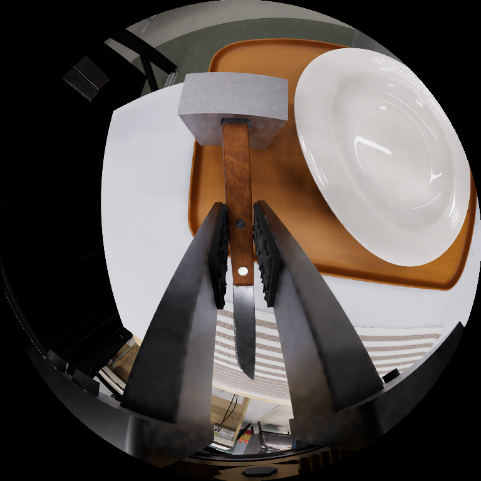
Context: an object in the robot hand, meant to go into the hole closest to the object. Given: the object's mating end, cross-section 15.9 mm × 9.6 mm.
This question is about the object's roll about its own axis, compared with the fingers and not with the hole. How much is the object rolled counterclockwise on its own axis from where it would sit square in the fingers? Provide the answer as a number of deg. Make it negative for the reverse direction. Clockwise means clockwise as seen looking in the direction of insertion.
1
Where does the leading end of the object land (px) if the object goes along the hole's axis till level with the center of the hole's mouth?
[234, 123]
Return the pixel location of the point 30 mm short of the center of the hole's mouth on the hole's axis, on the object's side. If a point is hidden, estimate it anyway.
[231, 168]
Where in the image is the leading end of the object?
[234, 125]
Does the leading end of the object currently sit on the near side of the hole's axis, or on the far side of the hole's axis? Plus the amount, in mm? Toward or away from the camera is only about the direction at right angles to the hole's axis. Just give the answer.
far side, 2 mm
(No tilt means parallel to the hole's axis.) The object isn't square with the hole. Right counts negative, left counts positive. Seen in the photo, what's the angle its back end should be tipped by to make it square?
7°
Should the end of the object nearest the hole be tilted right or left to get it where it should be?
right
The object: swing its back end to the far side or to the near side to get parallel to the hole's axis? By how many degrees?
far side, 7°
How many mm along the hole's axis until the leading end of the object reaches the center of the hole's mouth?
2 mm
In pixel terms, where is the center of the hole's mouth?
[235, 122]
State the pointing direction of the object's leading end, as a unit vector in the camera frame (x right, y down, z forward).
[-0.05, -0.98, -0.17]
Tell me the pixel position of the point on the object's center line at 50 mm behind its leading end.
[238, 204]
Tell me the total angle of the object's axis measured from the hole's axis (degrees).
10°
